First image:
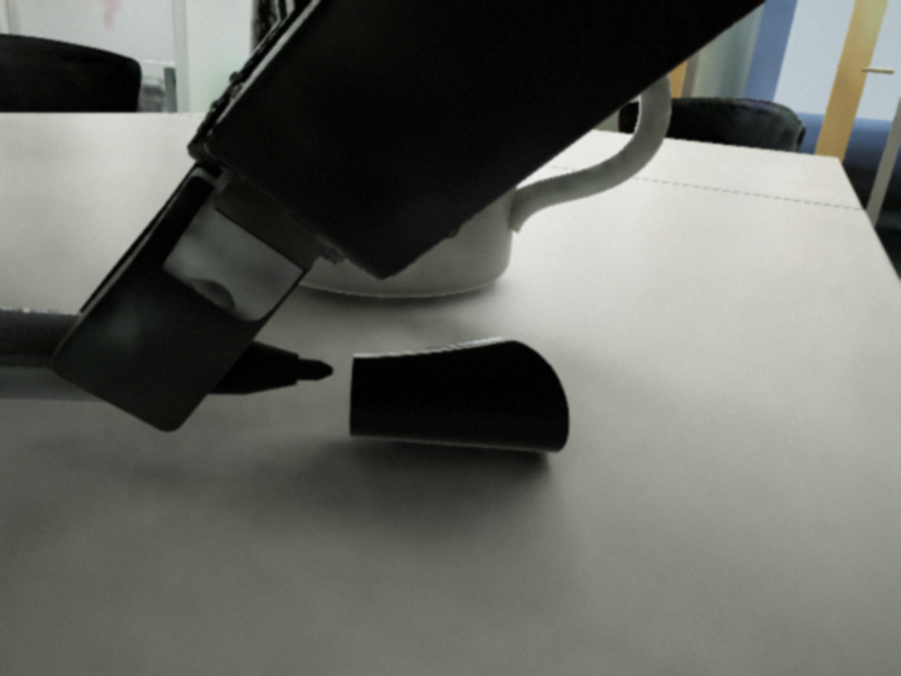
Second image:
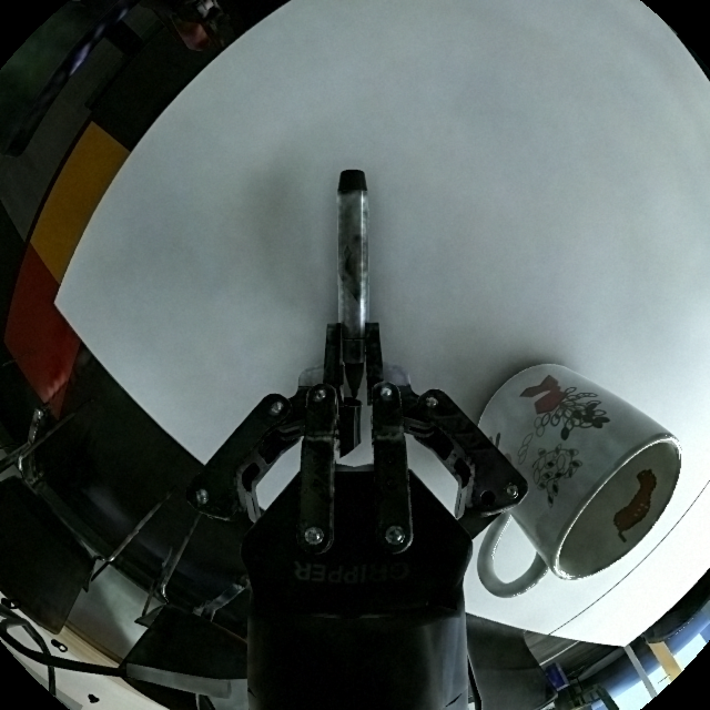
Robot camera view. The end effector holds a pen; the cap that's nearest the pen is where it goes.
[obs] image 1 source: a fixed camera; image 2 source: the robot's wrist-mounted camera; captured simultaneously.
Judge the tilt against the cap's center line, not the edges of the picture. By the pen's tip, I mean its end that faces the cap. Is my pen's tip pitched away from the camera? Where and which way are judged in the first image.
Yes.
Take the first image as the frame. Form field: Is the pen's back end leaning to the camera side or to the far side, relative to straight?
The back end leans 13° to the camera side.
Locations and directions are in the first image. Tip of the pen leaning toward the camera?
No
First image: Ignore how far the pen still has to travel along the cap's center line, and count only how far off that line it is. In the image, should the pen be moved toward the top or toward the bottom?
Bottom
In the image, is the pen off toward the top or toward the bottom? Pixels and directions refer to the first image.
Top
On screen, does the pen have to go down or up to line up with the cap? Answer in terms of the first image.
Down
